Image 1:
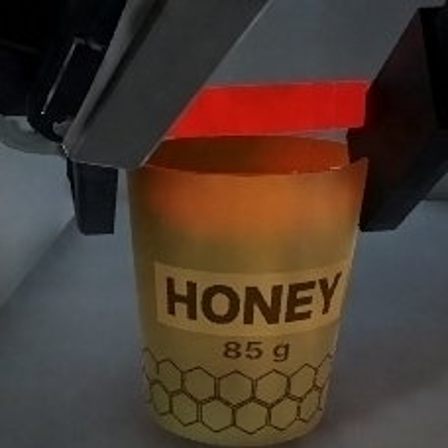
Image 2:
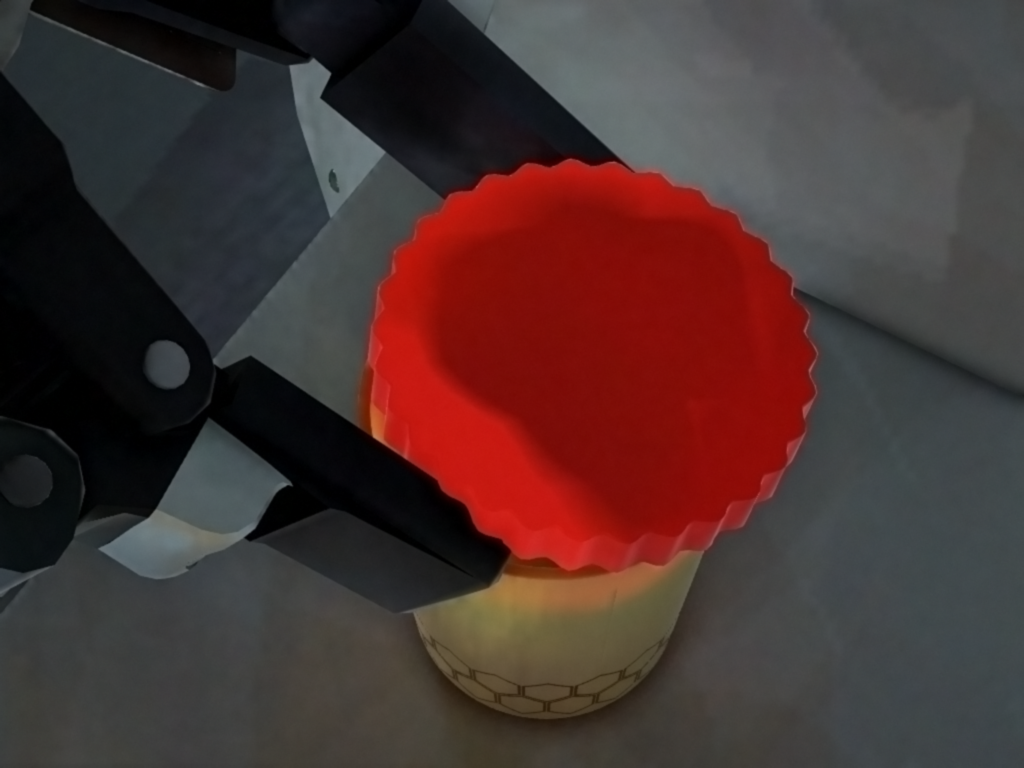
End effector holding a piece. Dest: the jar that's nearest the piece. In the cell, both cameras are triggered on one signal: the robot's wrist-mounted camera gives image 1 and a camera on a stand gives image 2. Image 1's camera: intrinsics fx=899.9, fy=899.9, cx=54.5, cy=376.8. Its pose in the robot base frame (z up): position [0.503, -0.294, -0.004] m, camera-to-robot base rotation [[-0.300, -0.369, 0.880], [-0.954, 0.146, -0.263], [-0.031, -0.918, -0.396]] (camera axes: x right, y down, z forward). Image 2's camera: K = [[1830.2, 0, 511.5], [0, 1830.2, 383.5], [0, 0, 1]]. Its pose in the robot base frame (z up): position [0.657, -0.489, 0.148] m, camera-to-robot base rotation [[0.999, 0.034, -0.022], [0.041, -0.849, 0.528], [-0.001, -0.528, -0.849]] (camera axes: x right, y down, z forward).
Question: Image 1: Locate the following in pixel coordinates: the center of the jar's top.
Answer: (245, 151)
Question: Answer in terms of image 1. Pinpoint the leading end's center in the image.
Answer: (227, 130)
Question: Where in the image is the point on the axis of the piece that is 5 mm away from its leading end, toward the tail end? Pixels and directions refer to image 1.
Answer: (227, 103)
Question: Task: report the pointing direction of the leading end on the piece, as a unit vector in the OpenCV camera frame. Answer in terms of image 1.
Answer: [0.04, 0.96, 0.29]
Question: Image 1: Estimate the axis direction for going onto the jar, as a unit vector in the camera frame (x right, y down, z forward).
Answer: [0.03, 0.92, 0.40]
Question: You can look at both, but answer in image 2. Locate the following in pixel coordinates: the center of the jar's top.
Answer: (552, 402)
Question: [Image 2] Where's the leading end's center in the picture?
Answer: (587, 373)
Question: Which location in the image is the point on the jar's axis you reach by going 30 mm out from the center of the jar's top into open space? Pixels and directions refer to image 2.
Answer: (557, 249)
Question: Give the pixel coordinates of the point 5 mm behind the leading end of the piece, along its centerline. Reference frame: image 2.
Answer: (594, 350)
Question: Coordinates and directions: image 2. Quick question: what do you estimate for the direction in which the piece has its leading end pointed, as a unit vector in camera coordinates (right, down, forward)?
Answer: [-0.11, 0.50, 0.86]
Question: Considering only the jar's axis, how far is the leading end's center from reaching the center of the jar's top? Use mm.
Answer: 4 mm
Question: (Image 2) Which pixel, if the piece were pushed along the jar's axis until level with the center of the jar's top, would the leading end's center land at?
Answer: (586, 389)
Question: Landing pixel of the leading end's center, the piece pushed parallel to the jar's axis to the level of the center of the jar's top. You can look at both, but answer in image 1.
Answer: (226, 149)
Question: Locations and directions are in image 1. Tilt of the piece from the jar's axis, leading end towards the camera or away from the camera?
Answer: towards
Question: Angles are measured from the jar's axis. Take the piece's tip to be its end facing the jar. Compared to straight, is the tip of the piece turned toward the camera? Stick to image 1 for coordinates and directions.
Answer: Yes
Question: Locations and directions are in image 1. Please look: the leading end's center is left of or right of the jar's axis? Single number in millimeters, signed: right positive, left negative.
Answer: -4
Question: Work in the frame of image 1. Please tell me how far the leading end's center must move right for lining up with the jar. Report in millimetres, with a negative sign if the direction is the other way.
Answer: 4
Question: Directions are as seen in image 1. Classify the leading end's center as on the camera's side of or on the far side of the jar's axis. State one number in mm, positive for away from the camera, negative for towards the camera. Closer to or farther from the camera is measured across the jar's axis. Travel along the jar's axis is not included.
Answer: 3
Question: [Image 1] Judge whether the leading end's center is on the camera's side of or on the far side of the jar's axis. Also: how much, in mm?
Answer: 3 mm to the far side
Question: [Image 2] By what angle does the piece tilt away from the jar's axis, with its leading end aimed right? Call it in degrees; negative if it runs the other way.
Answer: -6
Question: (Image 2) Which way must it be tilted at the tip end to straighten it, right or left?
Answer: right
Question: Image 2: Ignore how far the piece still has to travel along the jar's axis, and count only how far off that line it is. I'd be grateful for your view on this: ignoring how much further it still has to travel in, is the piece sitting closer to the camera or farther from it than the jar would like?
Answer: farther
